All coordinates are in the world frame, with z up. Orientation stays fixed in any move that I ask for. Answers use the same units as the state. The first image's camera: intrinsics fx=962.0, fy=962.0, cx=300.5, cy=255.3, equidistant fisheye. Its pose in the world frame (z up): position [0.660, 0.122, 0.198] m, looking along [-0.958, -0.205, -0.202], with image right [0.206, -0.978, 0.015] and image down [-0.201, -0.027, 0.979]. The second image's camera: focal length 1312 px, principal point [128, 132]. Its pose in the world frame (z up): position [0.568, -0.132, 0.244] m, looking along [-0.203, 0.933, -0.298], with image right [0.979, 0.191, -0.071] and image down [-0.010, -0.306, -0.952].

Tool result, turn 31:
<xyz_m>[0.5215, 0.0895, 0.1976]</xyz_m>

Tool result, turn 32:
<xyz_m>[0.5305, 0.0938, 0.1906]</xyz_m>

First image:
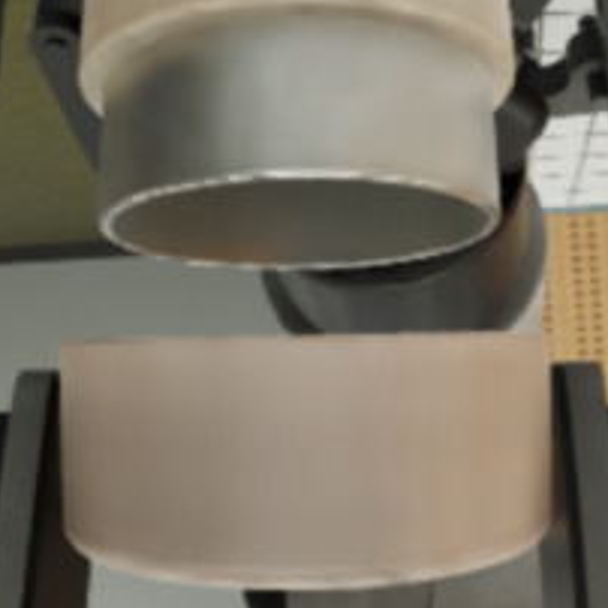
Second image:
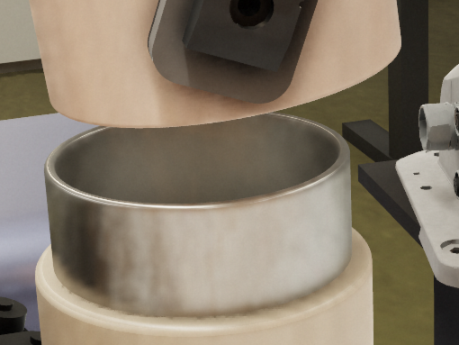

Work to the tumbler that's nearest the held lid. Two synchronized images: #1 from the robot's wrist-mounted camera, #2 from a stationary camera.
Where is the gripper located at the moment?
[0.5305, 0.0938, 0.1906]
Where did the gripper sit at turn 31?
[0.5215, 0.0895, 0.1976]
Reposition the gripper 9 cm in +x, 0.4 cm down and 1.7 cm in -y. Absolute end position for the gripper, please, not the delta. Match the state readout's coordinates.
[0.6205, 0.0768, 0.1866]
